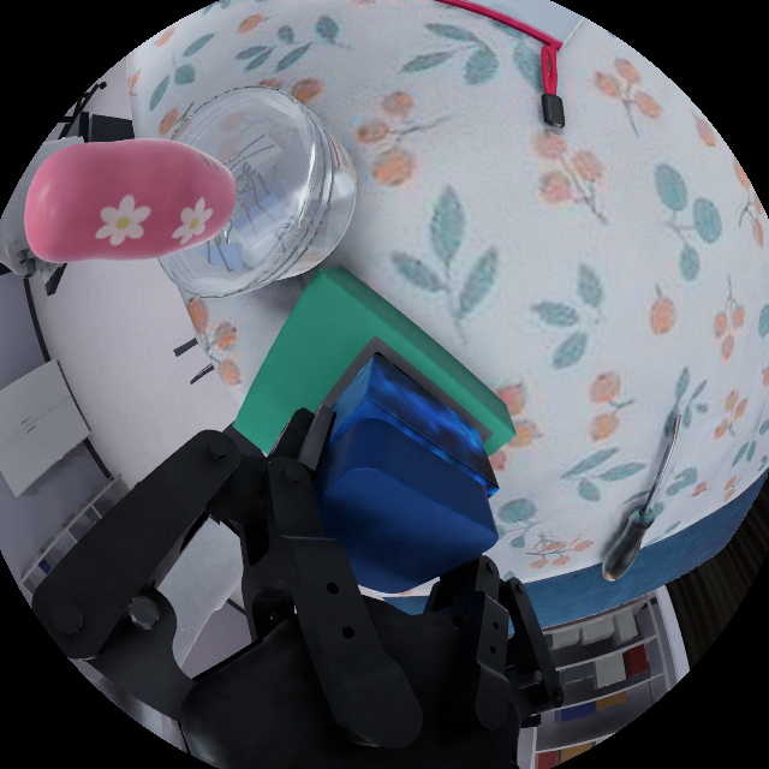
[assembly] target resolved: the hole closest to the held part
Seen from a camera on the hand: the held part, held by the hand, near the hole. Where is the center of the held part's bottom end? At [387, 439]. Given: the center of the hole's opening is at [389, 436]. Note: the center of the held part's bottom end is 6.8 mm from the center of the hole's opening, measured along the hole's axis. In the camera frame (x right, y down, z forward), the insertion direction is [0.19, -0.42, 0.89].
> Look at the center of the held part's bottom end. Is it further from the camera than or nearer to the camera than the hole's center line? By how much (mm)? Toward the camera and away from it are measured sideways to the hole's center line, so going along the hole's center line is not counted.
nearer, 3 mm
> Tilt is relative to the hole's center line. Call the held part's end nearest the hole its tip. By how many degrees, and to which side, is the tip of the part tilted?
9° to the left
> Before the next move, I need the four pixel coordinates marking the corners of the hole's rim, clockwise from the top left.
[376, 350], [479, 434], [397, 497], [308, 434]
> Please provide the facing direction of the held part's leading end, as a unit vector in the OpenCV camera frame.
[0.04, -0.44, 0.90]
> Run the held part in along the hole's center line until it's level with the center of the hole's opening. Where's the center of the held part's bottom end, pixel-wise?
[390, 431]
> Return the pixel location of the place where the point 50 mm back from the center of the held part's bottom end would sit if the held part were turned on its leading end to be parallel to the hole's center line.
[361, 522]
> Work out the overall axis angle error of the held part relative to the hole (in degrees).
9°
